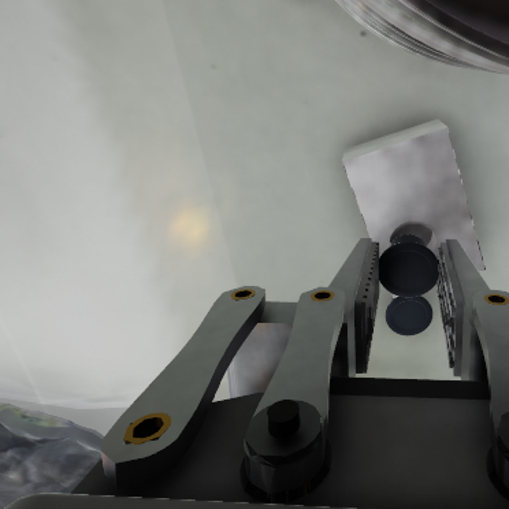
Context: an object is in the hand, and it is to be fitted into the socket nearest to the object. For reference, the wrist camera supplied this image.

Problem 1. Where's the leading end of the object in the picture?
x=408, y=250

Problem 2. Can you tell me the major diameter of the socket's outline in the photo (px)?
47 px

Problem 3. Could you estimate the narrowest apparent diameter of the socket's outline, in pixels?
42 px

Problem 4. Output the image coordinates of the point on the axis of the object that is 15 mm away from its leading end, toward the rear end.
x=408, y=269

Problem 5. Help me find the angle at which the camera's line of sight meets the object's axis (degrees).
29.1°

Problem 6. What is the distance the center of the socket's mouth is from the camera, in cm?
18.7 cm

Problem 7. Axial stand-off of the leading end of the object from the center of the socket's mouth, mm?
11 mm

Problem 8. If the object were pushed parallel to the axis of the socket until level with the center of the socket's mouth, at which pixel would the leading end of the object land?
x=405, y=239

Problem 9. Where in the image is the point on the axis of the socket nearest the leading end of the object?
x=416, y=254

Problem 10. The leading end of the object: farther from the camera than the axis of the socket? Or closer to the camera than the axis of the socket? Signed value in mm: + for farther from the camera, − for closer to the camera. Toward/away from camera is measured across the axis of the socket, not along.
-3

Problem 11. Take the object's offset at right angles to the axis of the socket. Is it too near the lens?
Yes

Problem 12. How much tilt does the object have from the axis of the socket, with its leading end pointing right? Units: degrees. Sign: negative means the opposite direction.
6.5

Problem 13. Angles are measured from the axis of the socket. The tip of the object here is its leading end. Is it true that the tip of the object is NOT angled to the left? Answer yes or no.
yes

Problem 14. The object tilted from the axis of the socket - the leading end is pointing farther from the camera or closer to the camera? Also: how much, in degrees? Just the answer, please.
Closer, 0.3°
